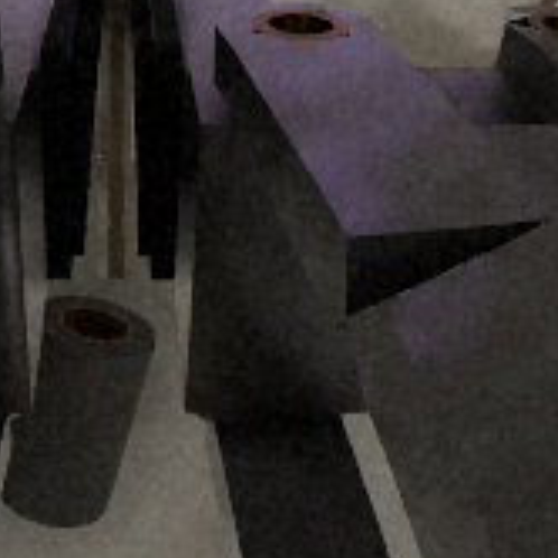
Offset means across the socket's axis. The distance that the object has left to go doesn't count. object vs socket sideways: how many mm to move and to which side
1.2 mm, left
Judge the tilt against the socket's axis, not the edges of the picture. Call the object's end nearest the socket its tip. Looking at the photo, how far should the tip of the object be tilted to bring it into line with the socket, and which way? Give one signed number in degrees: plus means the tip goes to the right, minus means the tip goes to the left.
-13°
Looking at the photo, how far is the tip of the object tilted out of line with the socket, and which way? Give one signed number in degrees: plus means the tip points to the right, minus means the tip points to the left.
13°
